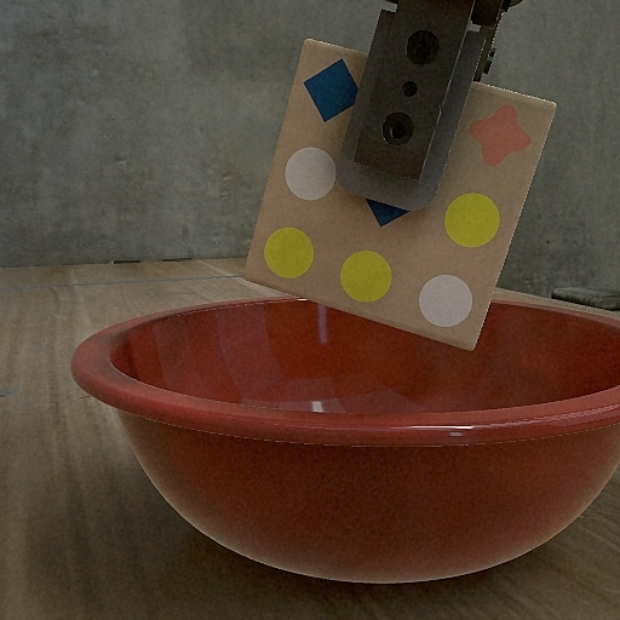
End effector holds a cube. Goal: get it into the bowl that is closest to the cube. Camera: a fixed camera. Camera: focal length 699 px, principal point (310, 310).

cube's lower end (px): (367, 299)
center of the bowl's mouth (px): (370, 333)
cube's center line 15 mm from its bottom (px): (383, 245)
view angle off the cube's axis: 80°
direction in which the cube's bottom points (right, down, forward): [-0.27, 0.94, 0.20]
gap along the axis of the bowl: 12.0 mm
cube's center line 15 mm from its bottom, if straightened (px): (367, 243)
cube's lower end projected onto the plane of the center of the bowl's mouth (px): (367, 342)

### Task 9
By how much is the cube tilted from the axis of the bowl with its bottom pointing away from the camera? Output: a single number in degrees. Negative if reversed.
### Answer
1

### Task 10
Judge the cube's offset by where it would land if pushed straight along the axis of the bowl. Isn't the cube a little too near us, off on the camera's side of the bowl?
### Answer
Yes

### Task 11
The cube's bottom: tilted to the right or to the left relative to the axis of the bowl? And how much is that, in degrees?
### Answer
16° left

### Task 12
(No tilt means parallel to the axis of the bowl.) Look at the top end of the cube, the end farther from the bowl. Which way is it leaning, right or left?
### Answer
Right

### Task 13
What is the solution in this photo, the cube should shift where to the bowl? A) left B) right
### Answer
B

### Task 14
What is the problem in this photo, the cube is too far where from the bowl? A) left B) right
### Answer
A
